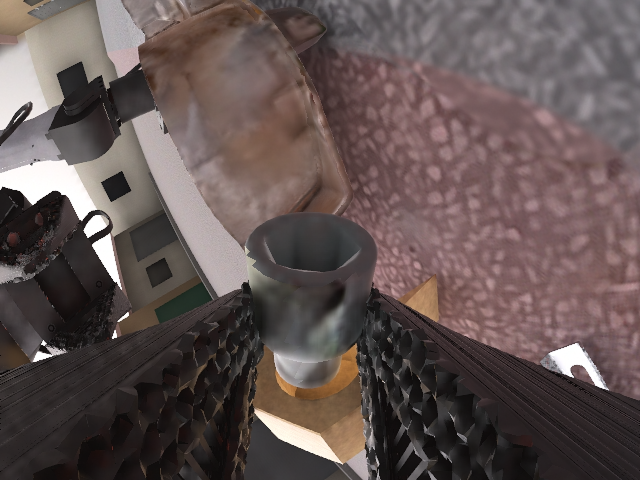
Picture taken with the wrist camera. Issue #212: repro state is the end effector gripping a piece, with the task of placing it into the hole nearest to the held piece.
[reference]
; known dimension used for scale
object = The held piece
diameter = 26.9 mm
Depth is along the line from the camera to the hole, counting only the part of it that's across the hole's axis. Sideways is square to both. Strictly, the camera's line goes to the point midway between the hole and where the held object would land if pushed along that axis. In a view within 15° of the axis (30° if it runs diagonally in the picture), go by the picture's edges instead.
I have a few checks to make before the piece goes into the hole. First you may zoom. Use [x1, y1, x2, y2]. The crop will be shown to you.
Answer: [110, 100, 490, 480]
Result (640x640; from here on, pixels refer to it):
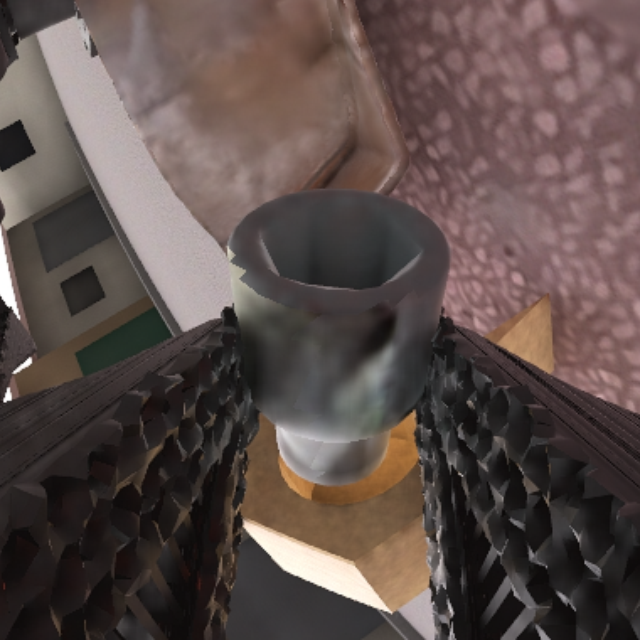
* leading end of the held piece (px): [333, 440]
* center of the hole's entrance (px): [350, 439]
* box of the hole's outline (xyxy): [278, 385, 426, 504]
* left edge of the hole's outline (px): [280, 471]
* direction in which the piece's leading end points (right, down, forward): [-0.05, 0.85, 0.53]
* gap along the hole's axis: 11.0 mm
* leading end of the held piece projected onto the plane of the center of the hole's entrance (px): [351, 474]
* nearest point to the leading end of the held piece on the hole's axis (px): [333, 405]
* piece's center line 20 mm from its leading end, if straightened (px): [292, 360]
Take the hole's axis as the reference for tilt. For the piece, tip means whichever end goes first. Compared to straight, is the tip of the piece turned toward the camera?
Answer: No
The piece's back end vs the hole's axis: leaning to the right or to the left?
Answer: right
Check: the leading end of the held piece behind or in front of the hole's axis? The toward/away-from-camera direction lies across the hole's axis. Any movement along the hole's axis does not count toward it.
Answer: in front
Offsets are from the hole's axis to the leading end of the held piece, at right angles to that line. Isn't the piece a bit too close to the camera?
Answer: Yes
